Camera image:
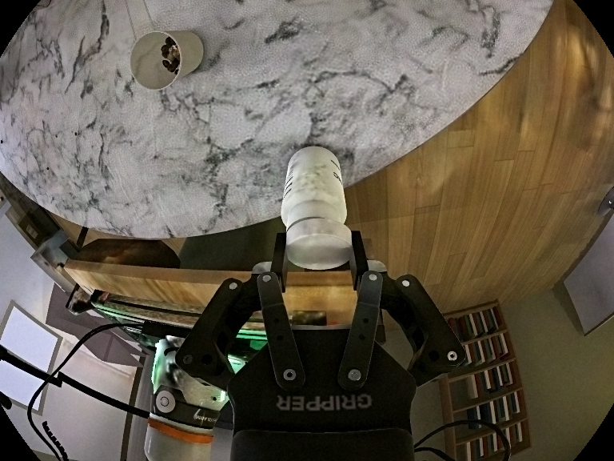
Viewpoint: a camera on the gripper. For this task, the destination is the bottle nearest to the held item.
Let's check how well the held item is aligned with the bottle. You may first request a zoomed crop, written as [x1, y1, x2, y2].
[260, 170, 370, 280]
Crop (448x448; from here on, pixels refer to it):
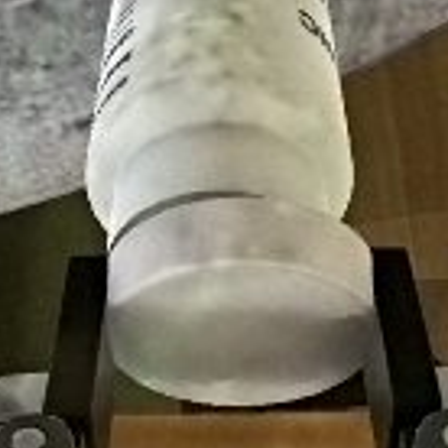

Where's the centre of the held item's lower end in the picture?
(240, 280)

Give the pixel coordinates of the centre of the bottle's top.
(219, 273)

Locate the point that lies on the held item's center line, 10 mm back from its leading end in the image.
(240, 330)

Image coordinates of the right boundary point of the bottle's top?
(334, 272)

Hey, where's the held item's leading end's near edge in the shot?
(240, 195)

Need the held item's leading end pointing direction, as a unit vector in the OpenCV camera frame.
[0.02, -0.81, 0.59]

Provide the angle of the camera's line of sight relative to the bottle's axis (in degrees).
47.9°

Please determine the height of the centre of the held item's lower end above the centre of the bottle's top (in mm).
4.0 mm

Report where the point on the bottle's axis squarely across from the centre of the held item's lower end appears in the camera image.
(219, 290)

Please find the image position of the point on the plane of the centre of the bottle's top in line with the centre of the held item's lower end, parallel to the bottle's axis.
(240, 263)

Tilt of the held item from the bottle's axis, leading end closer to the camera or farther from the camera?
closer

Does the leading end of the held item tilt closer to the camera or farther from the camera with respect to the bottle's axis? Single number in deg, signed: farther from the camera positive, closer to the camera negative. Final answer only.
-7.6

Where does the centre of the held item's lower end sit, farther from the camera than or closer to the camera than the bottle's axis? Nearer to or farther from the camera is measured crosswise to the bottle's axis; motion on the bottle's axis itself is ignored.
closer

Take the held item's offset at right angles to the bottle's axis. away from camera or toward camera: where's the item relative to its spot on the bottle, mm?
toward camera, 2.5 mm

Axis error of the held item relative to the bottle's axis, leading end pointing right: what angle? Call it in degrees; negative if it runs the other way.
+0.4

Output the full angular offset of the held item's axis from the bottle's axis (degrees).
7.7°
